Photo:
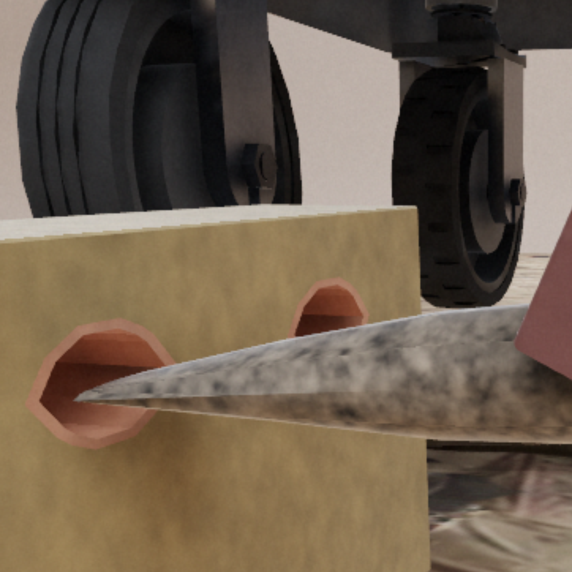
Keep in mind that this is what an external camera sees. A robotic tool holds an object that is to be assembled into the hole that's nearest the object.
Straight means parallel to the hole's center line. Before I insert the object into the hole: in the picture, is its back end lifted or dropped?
Lifted

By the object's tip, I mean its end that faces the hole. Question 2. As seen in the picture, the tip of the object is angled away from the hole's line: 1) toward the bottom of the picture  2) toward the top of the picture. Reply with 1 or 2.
1

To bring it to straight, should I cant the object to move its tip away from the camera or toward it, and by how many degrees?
Tip away from the camera, 3°

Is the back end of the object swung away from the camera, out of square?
Yes
